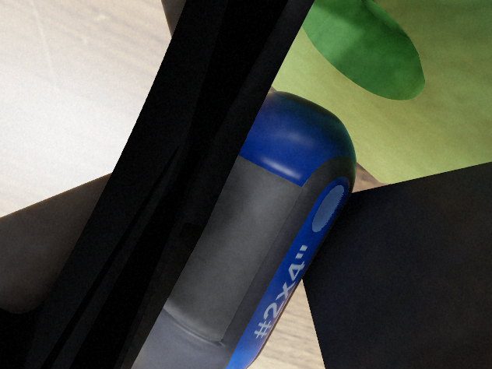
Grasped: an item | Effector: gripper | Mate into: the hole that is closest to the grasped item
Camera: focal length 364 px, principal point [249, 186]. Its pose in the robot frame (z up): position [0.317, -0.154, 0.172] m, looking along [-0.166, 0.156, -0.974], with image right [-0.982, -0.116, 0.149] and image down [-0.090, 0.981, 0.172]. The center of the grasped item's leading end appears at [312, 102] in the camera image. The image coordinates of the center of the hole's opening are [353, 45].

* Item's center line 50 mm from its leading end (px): [215, 288]
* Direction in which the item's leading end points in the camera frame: [0.45, -0.88, -0.18]
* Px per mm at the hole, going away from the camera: 2.0
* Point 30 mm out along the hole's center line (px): [264, 147]
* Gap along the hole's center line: 16 mm
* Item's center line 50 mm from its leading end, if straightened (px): [166, 270]
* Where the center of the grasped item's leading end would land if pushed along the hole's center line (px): [359, 49]

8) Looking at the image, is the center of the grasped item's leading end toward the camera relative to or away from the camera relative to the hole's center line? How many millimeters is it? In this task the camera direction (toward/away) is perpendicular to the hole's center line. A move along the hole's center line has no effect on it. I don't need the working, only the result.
0 mm

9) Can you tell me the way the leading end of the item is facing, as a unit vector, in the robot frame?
[-0.33, -0.94, 0.09]

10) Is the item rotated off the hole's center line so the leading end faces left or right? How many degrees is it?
Left, 14°

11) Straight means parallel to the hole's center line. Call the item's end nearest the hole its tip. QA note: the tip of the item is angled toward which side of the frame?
Left

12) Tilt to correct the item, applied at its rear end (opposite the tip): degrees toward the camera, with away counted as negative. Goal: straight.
8°

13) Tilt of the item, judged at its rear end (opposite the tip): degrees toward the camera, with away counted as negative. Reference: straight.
-8°

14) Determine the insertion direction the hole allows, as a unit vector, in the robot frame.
[-0.57, -0.82, 0.00]
